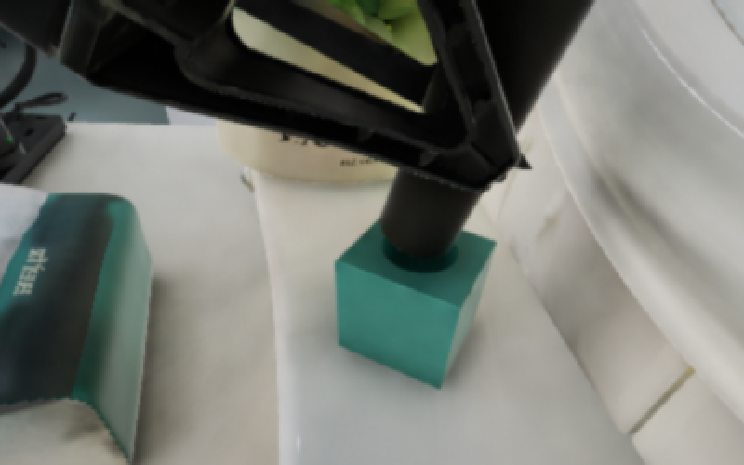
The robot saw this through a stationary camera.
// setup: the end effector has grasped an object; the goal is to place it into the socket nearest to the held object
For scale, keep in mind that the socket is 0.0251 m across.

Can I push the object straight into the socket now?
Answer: Not yet. Swing the object's rear end 15° left and 5° away from the camera, pivoting on its lower end. Move the object 2.0 mm right and 0.6 mm towards the camera. Then push it straight in.
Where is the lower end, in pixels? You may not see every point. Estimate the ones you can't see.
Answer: (416, 231)
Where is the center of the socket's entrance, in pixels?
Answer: (420, 247)
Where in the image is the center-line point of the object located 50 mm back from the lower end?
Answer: (491, 73)
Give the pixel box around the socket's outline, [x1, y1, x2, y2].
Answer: [381, 225, 458, 273]
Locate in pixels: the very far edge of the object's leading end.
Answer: (420, 208)
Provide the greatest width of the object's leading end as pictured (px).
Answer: 78 px
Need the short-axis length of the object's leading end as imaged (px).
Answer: 48 px
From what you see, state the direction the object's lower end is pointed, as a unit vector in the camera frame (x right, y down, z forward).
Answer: [-0.37, 0.60, 0.71]
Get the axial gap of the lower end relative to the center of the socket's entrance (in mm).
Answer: 5.9 mm
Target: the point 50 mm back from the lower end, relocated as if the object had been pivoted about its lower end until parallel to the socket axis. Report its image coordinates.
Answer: (438, 51)
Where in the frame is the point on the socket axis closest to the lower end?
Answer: (422, 233)
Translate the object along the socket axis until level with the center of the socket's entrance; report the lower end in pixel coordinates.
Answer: (414, 246)
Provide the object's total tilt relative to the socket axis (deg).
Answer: 15°
